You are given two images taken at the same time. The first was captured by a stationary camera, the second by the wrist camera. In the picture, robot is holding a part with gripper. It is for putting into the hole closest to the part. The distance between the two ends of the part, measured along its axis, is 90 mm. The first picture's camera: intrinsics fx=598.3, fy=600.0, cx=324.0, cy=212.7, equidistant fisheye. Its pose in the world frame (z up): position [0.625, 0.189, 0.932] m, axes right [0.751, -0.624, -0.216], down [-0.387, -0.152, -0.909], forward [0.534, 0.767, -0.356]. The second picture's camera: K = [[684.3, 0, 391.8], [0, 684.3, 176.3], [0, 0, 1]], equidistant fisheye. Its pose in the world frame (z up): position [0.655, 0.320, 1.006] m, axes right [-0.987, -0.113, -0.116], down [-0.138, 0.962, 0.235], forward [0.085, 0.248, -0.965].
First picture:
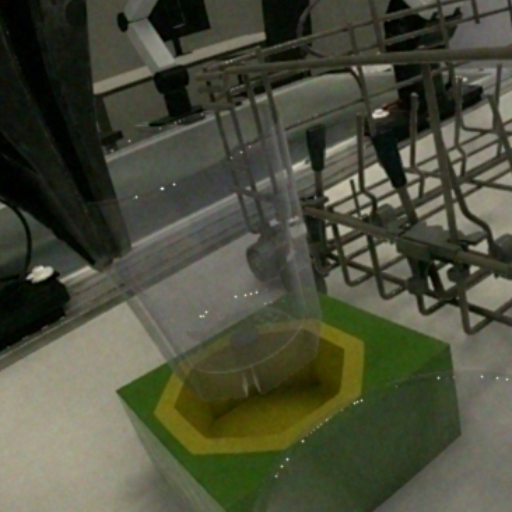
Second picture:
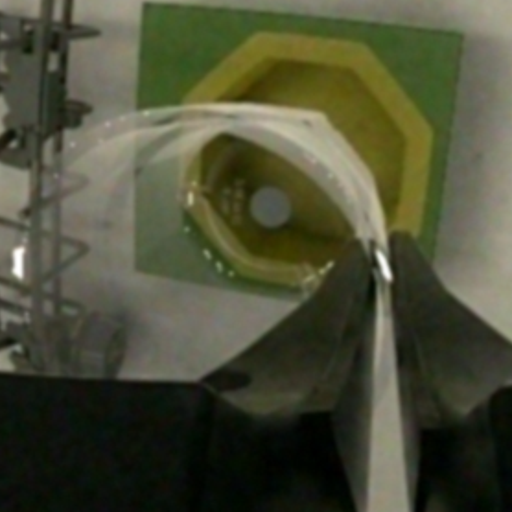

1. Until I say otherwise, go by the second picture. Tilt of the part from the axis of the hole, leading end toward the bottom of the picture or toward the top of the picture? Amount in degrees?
1° down
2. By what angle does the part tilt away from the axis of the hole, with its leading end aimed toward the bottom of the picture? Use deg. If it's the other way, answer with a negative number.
+1
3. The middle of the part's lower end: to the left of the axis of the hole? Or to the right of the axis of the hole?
Left
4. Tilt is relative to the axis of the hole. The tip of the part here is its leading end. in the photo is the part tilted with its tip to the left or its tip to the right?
left
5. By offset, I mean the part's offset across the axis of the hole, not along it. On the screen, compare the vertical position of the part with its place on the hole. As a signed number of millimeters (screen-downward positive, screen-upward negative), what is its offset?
+9.9 mm
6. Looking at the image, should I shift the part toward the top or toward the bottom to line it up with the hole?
Shift it toward the top of the image.
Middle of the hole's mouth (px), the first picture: x=259, y=379
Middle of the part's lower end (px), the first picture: x=249, y=347
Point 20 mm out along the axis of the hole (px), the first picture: x=245, y=339
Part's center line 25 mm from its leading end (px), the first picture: x=228, y=298
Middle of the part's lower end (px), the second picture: x=274, y=201
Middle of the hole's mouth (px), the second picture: x=298, y=165
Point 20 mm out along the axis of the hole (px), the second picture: x=281, y=180
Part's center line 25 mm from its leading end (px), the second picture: x=257, y=224
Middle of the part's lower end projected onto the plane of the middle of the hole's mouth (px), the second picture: x=281, y=194
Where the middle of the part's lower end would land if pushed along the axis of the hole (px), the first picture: x=254, y=364
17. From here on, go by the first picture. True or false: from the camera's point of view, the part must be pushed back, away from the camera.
False
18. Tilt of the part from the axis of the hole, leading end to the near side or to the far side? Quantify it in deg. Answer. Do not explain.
3° to the far side
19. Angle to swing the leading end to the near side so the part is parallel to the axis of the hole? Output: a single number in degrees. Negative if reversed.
+3
